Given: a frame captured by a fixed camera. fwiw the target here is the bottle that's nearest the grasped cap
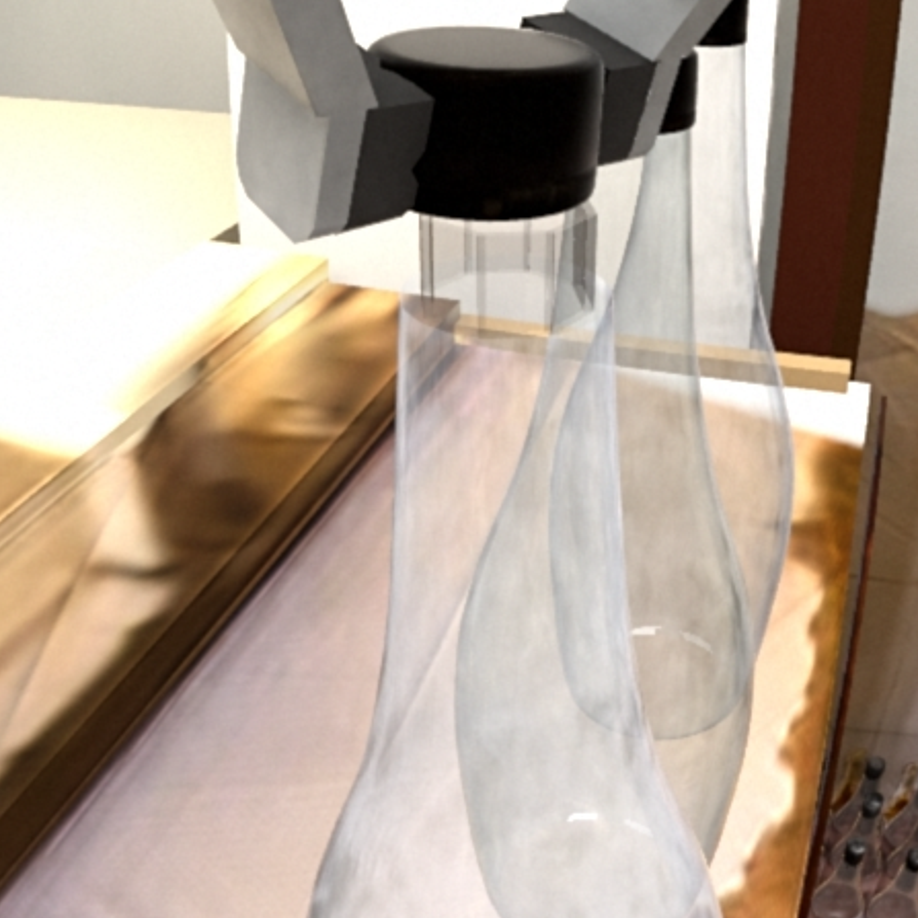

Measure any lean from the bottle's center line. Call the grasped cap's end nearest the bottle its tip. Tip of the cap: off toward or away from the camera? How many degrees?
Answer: Away, 1.6°
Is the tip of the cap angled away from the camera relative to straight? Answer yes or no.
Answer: yes
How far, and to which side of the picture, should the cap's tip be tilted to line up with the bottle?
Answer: 2.4° to the right
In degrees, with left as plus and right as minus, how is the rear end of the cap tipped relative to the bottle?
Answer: -2.4°
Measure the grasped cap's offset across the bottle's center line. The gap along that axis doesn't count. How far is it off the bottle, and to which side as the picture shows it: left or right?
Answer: 3.5 mm to the left
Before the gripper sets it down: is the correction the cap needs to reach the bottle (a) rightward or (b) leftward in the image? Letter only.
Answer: a
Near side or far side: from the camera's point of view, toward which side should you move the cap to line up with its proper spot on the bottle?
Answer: Far side
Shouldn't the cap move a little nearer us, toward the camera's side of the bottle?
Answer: No
